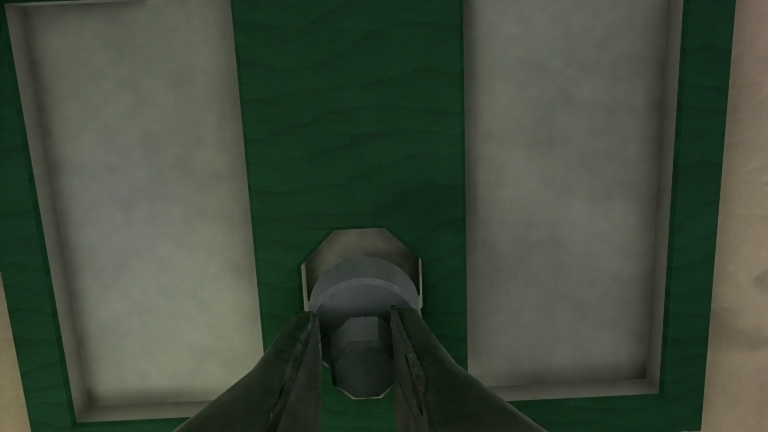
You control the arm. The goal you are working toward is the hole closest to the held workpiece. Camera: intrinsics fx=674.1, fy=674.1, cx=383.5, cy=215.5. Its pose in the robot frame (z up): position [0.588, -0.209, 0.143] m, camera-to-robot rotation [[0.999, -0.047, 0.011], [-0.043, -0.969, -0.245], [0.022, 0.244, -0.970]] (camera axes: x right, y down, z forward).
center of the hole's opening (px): (362, 287)
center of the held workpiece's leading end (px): (364, 304)
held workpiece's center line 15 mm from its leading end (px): (365, 338)
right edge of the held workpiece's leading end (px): (418, 304)
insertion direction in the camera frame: [-0.02, -0.24, 0.97]
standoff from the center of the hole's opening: 2.9 mm
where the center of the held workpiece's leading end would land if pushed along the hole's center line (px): (364, 299)
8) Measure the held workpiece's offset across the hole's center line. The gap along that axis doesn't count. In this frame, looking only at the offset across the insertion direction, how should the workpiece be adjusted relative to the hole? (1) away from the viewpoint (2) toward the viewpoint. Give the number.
2
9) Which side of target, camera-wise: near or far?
Far.
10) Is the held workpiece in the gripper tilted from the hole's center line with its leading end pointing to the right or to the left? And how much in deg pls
1 degree left
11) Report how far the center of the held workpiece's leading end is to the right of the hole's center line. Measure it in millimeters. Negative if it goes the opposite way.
0.6
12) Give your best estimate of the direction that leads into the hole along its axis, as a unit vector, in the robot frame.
[0.00, 0.00, -1.00]
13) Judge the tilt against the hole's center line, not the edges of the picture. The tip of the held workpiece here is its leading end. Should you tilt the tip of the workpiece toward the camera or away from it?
away
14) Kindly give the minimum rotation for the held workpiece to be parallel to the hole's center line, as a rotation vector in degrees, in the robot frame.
[-8, -1, 0]
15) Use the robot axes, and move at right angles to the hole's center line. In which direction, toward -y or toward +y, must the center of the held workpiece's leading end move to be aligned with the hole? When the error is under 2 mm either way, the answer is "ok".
+y
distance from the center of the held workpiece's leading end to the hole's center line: 3.2 mm
